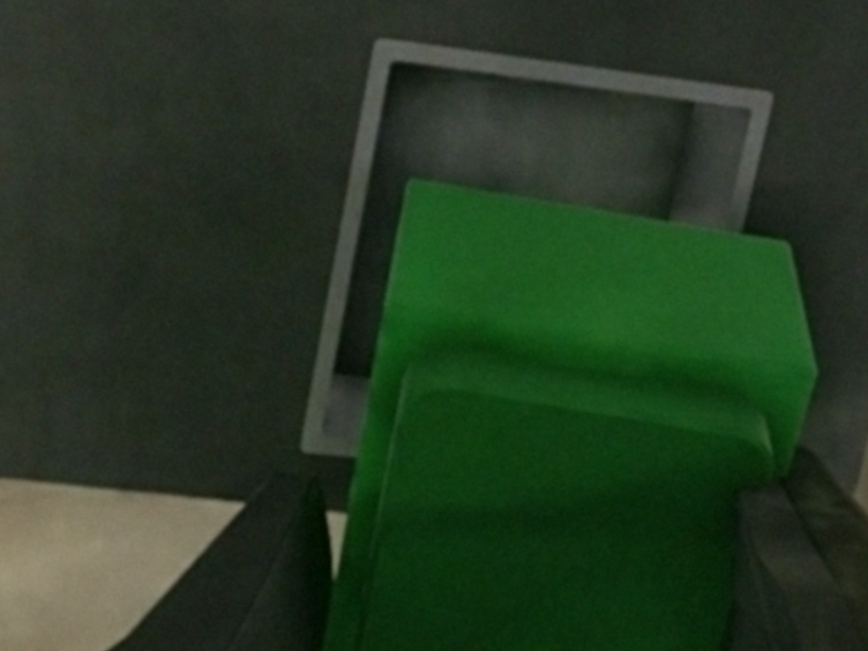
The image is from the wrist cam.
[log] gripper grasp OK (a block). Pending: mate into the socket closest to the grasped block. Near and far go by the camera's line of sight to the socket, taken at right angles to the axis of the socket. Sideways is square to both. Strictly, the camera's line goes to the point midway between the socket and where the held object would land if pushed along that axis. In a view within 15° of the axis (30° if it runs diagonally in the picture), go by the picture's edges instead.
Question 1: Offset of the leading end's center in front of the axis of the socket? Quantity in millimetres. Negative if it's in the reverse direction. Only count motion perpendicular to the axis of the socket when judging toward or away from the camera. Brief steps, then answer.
Leading end at [558, 379], socket at [535, 273]
Gap along the axis ≈ 8.2 mm
Pushed straight in, it lands at [537, 342]
Its miss has a component of 60.5 px away from the viewer
Scale that way ≈ 11.09 px/mm
Offset = 60.5 / 11.09 = 5.5 mm
Answer: -5.5
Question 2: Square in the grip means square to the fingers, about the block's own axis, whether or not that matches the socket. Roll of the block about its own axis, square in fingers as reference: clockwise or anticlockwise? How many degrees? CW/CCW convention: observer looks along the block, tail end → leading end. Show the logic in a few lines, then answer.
Across its leading end, its midline runs from [376, 348] to [740, 410]
Square in the fingers, that would run from [374, 384] to [745, 375]
So it's rolled about 13° clockwise
Answer: Clockwise, 13 degrees
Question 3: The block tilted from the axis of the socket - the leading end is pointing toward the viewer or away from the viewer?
Toward
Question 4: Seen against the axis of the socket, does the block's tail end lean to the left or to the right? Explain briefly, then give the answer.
Leading end at [558, 379]
20 mm back along its center line: [562, 531]
If it were straight, that would be at [621, 488]
The difference has a component of 73.3 px to the left
At about 14.3 px/mm, that's 73.3 / 14.3 = 5.1 mm
Its tail end leans asin(5.1 / 20) = 15° that way, so its leading end points to the right
Answer: Left
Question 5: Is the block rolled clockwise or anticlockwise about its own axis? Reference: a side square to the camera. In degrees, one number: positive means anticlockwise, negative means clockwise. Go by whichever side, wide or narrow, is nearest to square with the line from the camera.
-12
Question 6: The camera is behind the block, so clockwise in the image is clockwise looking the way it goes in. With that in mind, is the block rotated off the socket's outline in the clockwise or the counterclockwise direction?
It's rotated off in the counterclockwise direction.
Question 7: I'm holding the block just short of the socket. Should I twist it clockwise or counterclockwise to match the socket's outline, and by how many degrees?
Clockwise, 2 degrees.
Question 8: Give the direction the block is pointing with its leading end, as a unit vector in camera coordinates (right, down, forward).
[0.04, -0.42, 0.91]
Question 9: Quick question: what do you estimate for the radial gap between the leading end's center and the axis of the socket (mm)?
6.2 mm
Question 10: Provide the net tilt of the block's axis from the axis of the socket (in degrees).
15 degrees
